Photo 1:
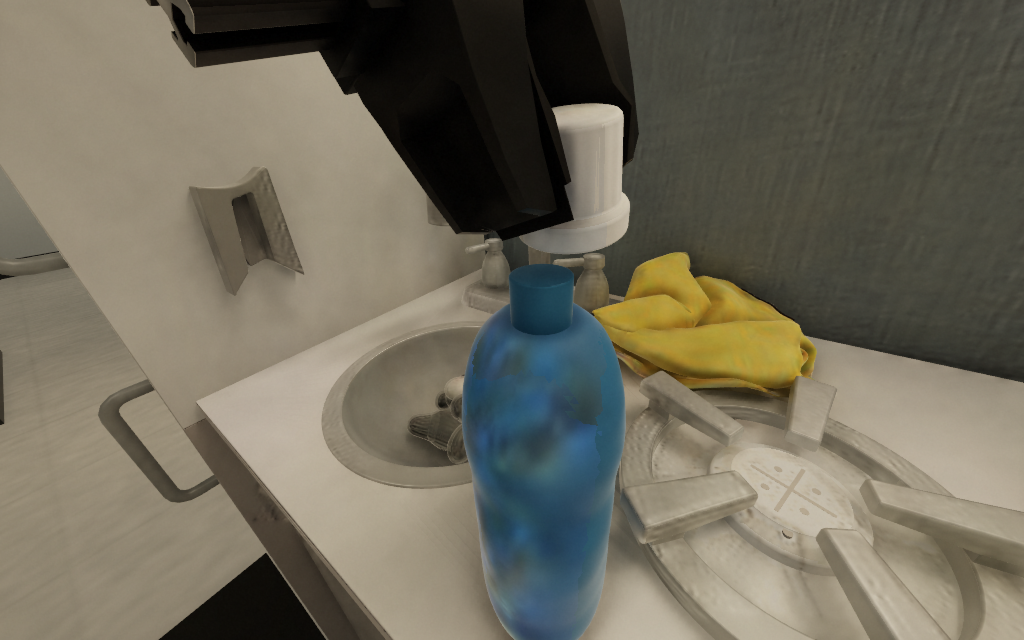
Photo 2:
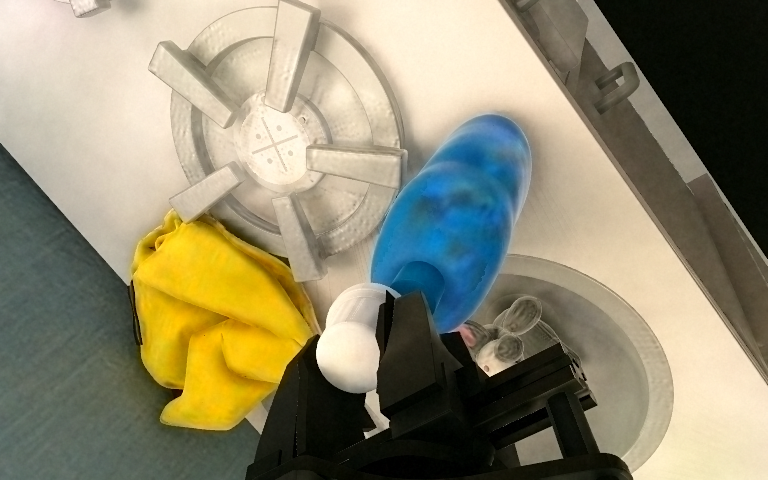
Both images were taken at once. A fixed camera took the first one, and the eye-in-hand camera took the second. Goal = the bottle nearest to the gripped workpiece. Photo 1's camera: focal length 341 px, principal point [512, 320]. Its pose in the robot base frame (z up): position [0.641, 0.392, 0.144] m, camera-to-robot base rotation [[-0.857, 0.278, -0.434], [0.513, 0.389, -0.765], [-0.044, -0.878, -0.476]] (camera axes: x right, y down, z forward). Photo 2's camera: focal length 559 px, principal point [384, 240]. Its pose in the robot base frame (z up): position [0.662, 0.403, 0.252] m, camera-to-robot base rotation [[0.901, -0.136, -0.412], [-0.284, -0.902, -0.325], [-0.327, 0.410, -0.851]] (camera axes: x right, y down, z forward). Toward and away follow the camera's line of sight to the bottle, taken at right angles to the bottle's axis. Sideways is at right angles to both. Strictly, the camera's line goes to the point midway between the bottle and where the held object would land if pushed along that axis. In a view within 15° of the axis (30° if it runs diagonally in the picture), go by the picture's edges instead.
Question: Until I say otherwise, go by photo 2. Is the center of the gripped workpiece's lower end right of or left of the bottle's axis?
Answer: left
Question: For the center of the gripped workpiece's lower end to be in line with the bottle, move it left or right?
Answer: right
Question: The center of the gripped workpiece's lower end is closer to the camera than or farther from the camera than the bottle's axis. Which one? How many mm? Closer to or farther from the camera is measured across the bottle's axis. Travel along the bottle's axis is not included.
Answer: farther, 7 mm
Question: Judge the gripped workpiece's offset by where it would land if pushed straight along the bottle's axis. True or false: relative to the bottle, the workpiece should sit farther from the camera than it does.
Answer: False
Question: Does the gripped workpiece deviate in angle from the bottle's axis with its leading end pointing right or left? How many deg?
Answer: left, 2°
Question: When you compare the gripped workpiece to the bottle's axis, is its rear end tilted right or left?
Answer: right
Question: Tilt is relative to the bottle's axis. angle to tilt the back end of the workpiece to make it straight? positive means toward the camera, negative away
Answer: -13°
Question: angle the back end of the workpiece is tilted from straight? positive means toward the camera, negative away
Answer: +13°
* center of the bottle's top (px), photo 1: [541, 273]
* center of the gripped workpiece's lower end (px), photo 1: [571, 227]
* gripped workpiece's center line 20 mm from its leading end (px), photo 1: [569, 134]
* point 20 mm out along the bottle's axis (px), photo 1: [540, 183]
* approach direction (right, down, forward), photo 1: [0.04, 0.88, 0.48]
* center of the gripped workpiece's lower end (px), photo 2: [372, 323]
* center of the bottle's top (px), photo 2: [410, 302]
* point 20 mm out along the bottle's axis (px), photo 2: [388, 339]
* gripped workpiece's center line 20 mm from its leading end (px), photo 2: [356, 353]
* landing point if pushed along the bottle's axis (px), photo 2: [383, 307]
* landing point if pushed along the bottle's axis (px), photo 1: [569, 264]
